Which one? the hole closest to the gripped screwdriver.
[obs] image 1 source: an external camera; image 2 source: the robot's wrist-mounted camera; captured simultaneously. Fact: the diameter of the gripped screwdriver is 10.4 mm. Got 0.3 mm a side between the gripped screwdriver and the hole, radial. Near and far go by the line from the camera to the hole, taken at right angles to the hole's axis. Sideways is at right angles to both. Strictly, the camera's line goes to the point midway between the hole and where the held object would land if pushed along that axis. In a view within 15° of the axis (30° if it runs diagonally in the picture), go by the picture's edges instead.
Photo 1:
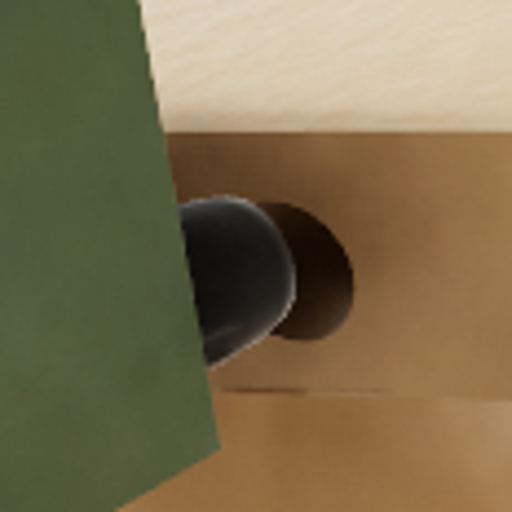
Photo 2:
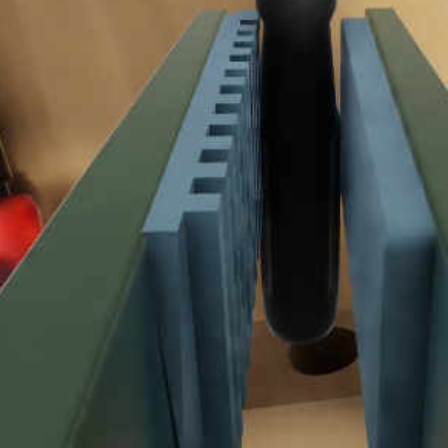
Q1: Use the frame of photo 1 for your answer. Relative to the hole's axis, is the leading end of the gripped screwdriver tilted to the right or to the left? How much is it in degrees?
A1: 13° right
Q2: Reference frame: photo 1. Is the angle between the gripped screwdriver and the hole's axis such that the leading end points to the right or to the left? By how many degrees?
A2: 13° right
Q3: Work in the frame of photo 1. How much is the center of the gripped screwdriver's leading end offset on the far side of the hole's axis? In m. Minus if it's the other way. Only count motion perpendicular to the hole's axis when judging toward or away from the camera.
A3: -0.0042
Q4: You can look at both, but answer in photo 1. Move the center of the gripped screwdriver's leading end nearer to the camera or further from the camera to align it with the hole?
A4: further
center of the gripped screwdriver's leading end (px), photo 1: [250, 260]
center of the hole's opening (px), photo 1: [286, 273]
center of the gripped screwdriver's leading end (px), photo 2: [301, 325]
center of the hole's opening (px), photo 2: [324, 349]
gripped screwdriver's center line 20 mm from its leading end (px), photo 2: [299, 199]
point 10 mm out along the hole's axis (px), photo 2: [313, 288]
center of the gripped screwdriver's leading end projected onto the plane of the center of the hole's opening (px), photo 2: [310, 371]
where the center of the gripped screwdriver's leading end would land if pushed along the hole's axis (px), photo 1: [295, 216]
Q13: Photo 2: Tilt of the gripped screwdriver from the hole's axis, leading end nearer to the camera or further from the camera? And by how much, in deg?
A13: 10° further
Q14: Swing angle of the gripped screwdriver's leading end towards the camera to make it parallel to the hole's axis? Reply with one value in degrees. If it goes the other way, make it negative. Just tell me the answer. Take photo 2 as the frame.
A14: +10
